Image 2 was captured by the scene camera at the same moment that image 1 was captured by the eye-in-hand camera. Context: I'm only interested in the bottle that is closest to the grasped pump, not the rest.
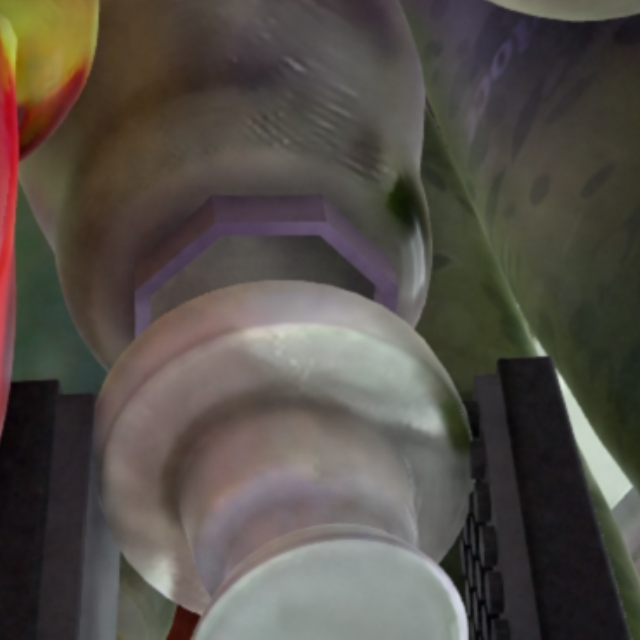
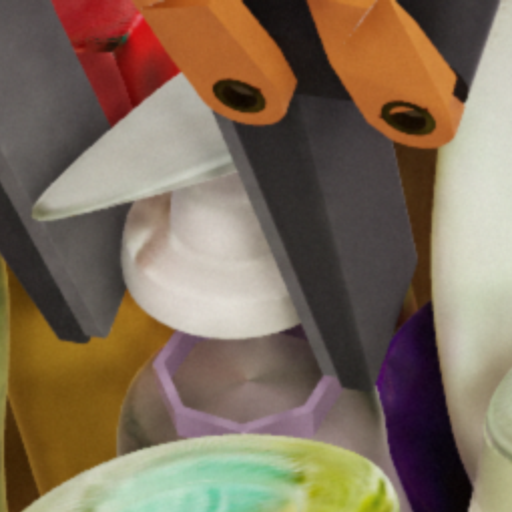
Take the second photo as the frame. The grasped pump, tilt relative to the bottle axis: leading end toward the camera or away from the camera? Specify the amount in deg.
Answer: Toward, 2 deg
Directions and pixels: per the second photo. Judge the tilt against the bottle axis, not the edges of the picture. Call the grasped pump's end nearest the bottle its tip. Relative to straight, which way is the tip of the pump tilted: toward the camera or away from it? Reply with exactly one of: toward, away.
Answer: toward
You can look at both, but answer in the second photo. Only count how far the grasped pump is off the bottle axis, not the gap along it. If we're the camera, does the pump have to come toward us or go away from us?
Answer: toward us
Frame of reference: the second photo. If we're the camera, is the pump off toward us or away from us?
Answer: away from us
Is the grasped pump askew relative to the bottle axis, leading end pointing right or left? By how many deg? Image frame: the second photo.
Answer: Left, 1 deg
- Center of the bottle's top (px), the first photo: (266, 334)
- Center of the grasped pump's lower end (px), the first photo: (274, 433)
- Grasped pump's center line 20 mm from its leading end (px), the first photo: (297, 591)
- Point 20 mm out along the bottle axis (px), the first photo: (285, 469)
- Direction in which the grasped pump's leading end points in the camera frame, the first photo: [-0.08, -0.47, 0.88]
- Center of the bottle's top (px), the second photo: (248, 362)
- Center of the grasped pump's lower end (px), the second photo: (237, 265)
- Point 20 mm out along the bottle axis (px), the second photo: (235, 257)
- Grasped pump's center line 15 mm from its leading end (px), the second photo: (230, 178)
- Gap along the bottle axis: 17.0 mm
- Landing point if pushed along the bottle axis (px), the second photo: (247, 354)
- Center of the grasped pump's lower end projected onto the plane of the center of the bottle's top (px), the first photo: (259, 321)
